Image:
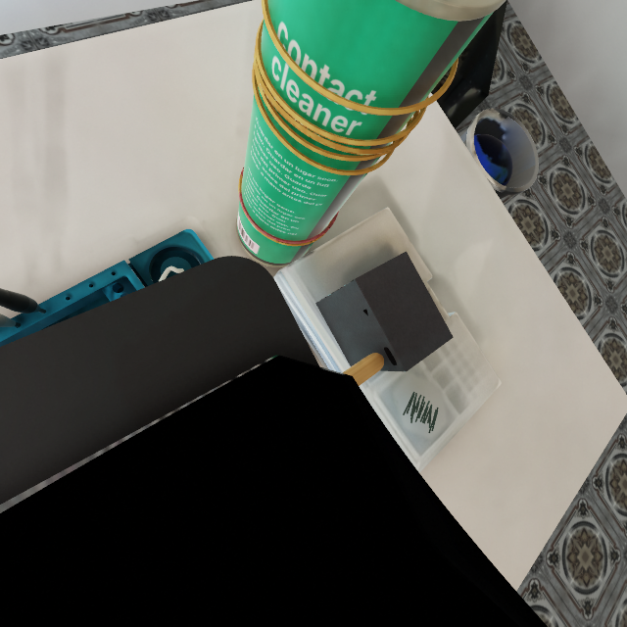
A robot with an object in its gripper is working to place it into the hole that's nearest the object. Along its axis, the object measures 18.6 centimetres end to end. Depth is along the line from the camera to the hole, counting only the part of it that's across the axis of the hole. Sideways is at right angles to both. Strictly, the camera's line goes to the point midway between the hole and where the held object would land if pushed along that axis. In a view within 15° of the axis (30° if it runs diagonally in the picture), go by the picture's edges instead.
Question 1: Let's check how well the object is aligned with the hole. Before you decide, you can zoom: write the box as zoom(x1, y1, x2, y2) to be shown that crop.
zoom(340, 310, 440, 410)
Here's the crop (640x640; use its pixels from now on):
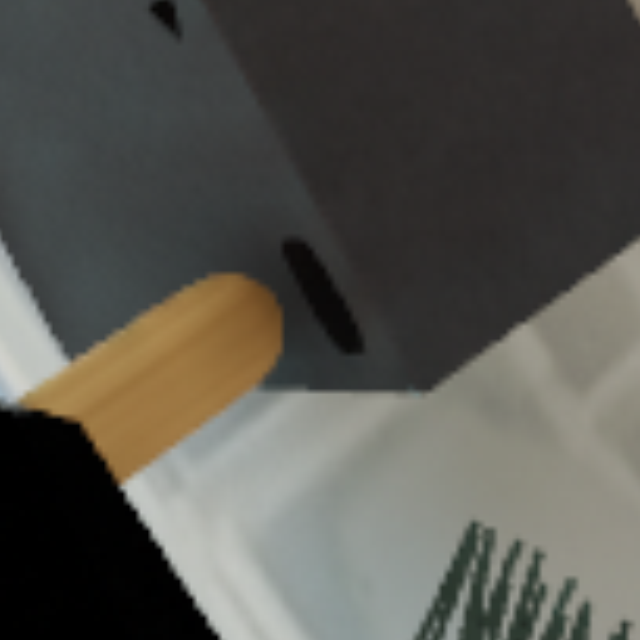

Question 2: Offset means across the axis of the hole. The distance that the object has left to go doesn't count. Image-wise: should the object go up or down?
Down

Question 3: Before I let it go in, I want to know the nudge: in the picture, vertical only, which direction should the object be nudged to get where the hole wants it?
Down

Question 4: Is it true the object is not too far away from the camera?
No

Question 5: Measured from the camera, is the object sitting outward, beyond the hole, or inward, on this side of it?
Outward

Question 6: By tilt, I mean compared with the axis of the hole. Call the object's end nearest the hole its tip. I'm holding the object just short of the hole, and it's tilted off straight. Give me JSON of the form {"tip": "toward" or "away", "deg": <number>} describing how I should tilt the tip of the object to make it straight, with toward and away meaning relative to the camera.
{"tip": "toward", "deg": 8}

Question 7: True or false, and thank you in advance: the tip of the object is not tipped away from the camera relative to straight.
False
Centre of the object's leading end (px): (269, 303)
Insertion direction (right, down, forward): [0.82, -0.46, 0.34]
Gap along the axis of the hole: 3 mm
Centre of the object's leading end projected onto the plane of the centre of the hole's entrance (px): (296, 284)
